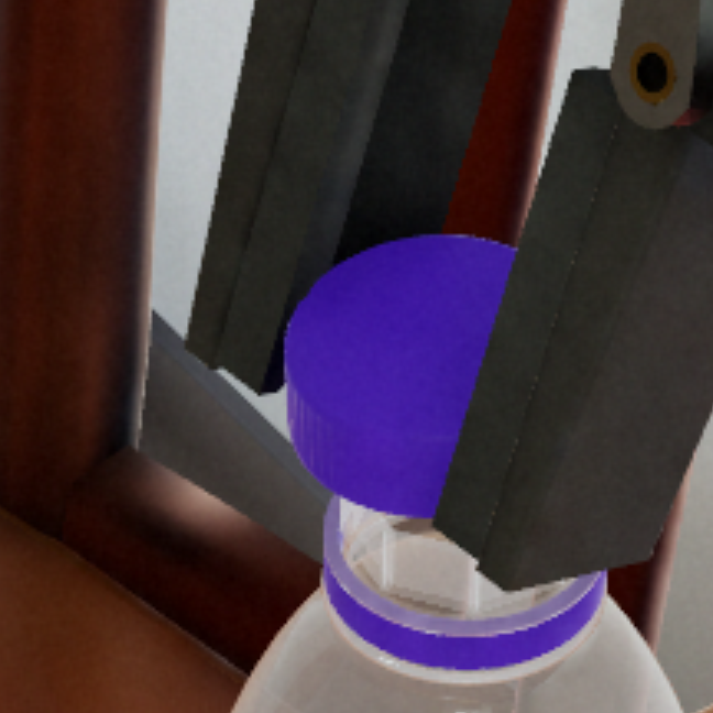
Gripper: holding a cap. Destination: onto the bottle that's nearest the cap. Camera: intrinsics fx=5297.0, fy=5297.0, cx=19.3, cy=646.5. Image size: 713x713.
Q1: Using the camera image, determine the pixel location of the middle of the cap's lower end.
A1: (439, 411)

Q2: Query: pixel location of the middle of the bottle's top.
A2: (467, 472)

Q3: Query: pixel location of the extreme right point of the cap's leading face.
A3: (592, 405)

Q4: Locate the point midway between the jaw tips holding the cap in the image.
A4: (417, 437)

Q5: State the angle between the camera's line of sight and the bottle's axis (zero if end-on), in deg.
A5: 48

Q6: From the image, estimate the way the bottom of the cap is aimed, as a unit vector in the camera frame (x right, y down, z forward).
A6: [0.13, 0.68, 0.72]

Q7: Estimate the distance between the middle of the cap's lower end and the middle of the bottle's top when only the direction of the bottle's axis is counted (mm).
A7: 8.2

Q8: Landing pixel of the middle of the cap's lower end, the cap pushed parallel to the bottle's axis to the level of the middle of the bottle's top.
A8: (438, 467)

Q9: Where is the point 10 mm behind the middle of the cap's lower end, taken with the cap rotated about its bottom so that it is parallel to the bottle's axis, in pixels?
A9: (441, 340)

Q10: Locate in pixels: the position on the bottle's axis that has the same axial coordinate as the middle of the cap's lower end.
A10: (469, 416)

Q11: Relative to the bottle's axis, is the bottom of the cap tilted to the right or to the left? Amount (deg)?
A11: 5° right

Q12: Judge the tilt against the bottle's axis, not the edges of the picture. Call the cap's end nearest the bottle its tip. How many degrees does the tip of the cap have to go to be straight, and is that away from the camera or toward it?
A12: 3°, toward the camera

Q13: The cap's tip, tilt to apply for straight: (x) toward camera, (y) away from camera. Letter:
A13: x

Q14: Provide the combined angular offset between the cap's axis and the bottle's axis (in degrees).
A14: 6
